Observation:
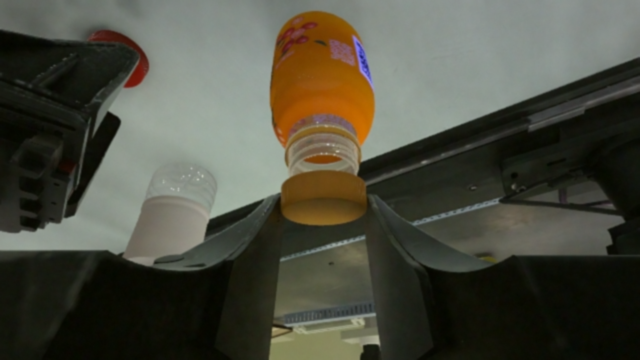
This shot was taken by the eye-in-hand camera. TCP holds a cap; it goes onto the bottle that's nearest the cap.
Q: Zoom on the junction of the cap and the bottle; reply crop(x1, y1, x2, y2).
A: crop(250, 110, 400, 260)
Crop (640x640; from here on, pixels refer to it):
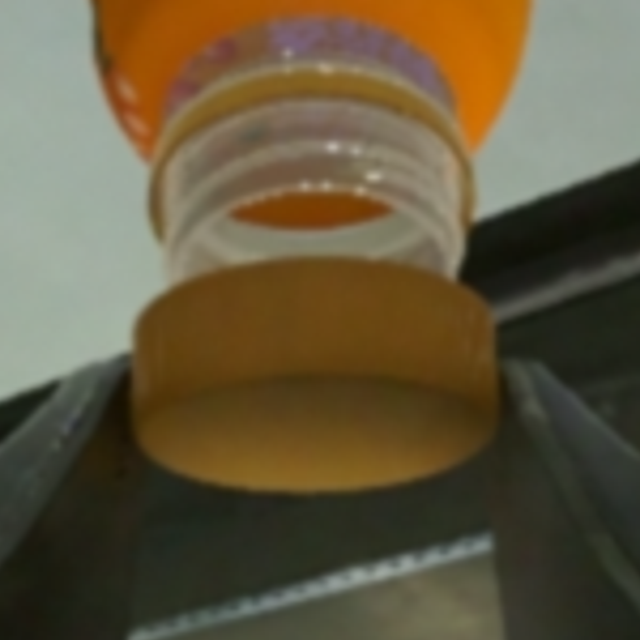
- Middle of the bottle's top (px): (313, 282)
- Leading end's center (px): (312, 338)
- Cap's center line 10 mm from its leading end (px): (315, 423)
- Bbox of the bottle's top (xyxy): [170, 185, 457, 364]
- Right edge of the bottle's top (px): (458, 278)
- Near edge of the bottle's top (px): (311, 183)
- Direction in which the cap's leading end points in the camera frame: [-0.02, -0.90, 0.43]
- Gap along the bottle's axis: 0.0096 m
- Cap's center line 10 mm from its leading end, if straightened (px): (314, 414)
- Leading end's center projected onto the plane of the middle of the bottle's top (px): (311, 270)

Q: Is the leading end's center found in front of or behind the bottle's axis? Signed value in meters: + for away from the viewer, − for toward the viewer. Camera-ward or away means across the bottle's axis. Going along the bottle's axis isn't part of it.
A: -0.0022

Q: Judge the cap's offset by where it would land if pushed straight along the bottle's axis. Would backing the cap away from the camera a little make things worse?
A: No

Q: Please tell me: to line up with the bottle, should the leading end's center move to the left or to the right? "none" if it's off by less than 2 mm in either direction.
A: none

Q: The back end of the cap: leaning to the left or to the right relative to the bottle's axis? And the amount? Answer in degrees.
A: 0 deg

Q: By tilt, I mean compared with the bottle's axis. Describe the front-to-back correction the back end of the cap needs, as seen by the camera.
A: Leaning toward the camera

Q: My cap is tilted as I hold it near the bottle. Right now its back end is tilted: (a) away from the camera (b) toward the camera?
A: a
